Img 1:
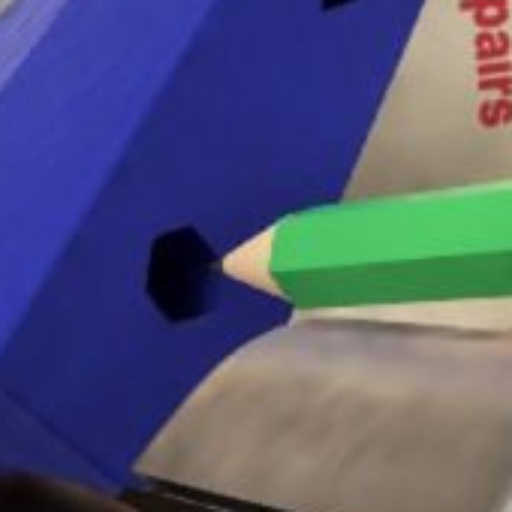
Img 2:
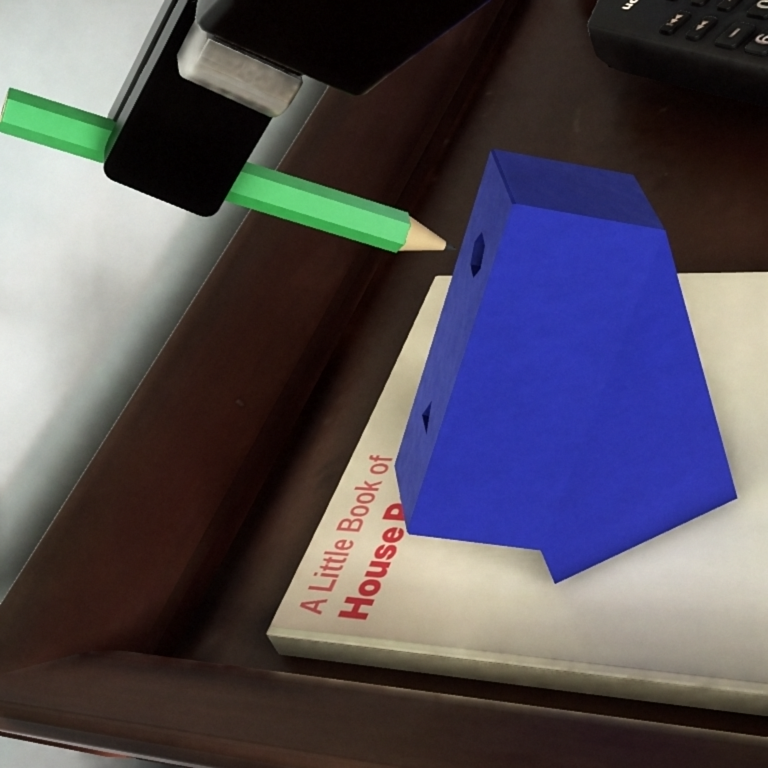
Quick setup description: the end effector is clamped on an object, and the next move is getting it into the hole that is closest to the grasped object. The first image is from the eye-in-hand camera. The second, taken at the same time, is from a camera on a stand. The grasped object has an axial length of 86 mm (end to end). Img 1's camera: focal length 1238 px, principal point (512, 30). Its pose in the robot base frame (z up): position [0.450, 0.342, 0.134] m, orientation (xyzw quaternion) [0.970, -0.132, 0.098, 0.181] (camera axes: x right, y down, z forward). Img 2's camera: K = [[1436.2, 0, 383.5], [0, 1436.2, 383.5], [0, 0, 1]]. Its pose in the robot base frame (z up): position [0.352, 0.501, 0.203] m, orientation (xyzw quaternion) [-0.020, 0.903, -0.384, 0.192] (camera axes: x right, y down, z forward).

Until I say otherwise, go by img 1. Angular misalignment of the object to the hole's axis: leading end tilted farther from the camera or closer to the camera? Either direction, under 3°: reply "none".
Farther

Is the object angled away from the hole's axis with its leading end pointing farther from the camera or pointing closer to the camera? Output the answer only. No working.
Farther

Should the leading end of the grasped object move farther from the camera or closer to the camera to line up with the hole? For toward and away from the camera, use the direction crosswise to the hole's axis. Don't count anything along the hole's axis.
Farther

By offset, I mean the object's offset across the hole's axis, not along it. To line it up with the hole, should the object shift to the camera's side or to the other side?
the other side

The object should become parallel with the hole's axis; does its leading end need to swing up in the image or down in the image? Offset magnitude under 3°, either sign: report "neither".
Down

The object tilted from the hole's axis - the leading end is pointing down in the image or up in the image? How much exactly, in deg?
5° up

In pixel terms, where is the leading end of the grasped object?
(211, 266)

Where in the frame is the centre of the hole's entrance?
(185, 276)

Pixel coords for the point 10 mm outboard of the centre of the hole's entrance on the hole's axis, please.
(274, 256)

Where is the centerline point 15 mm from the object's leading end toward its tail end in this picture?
(341, 253)

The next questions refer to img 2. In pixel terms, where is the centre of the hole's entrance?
(477, 254)

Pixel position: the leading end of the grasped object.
(455, 249)

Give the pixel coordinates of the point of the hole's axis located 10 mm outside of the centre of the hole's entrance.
(427, 246)

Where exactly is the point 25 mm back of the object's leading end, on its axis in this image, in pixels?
(334, 211)

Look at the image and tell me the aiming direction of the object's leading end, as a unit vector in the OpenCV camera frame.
[0.91, 0.25, 0.33]

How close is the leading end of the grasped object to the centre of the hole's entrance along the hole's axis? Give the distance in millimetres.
4.9 mm

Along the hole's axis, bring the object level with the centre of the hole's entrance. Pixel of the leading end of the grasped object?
(480, 253)

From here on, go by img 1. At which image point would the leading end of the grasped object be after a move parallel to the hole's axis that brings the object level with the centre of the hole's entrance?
(168, 276)

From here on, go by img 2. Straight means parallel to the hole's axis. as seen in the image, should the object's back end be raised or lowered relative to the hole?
it should be lowered.

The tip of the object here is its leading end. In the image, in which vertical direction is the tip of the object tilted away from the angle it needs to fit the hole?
Down
